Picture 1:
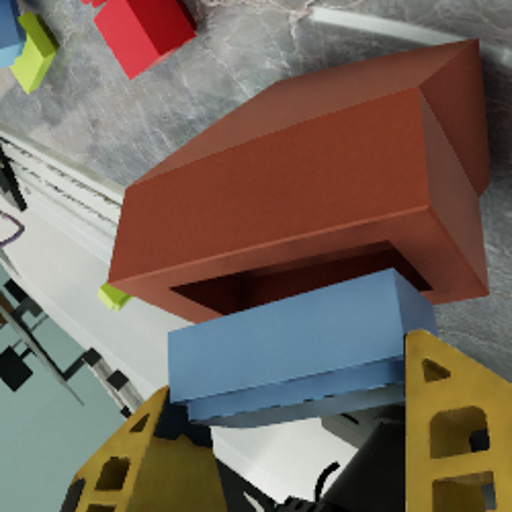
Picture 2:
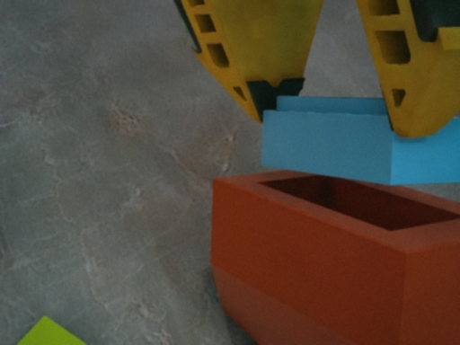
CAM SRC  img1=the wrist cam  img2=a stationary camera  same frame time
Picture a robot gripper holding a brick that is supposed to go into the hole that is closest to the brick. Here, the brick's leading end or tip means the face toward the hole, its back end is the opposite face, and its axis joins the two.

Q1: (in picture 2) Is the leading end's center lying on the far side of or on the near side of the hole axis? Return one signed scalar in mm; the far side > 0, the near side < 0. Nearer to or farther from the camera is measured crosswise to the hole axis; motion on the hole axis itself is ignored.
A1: 0.6
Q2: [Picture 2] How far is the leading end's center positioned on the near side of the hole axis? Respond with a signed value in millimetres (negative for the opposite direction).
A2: -0.6
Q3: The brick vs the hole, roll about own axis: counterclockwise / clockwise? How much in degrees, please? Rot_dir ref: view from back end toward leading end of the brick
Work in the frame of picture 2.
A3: clockwise, 2 degrees
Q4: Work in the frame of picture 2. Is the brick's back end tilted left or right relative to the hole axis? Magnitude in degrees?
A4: left, 1 degree
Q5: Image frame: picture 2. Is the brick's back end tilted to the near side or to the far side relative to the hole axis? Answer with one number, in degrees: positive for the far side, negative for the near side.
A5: 7
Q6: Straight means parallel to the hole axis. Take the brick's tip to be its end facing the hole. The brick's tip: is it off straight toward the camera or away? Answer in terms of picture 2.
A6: Toward, by 7°.
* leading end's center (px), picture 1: (299, 319)
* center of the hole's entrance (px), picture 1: (298, 289)
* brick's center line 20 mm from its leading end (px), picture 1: (306, 394)
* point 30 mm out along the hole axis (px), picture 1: (294, 401)
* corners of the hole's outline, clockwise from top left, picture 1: (167, 288), (388, 239), (434, 289), (237, 322)
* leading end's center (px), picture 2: (357, 173)
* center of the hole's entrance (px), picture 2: (354, 198)
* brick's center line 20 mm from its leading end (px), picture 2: (360, 111)
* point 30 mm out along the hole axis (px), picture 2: (361, 106)
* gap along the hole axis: 8.2 mm
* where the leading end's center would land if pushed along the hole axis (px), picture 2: (355, 198)
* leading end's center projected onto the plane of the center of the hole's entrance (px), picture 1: (300, 289)
